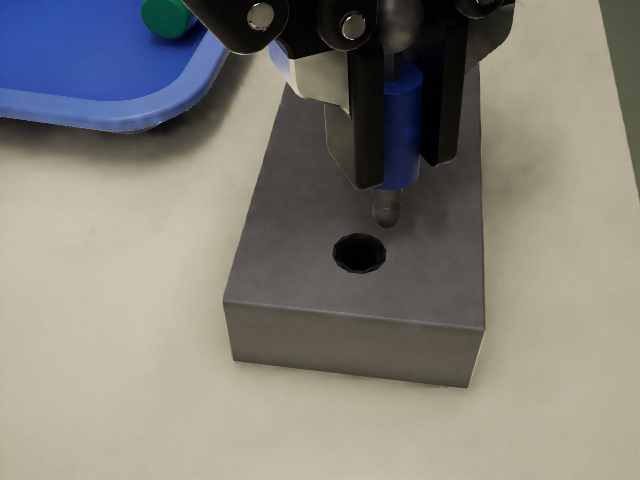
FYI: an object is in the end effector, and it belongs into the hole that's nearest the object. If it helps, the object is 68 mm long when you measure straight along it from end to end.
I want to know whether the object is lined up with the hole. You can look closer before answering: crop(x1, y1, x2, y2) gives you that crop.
crop(290, 130, 470, 310)
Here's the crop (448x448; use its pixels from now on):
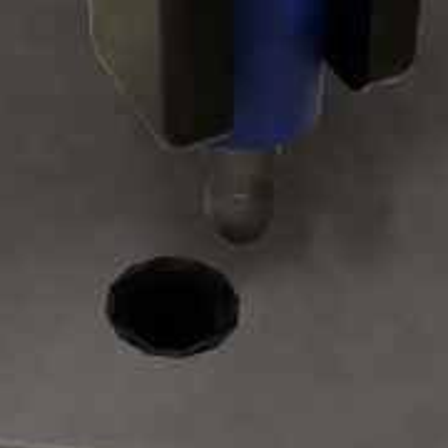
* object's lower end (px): [241, 231]
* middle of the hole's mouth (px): [172, 306]
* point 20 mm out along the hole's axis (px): [179, 180]
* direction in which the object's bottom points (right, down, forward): [0.06, 0.73, 0.68]
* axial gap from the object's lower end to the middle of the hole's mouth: 7.6 mm
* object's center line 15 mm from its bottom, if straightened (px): [250, 132]
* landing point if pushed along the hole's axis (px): [237, 276]
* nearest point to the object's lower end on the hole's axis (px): [175, 260]
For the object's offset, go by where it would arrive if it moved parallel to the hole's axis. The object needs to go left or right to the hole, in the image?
Left
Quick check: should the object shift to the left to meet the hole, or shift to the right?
It should shift to the left.
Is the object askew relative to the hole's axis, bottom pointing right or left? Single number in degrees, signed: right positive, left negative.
3
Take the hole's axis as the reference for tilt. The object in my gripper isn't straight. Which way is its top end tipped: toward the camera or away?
Away from the camera.
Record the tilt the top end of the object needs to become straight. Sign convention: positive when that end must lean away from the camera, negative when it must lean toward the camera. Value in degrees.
-4°
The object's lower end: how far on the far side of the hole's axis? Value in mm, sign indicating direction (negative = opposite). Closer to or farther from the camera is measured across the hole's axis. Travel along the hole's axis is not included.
5.2
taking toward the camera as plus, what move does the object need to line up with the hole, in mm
+5.2 mm
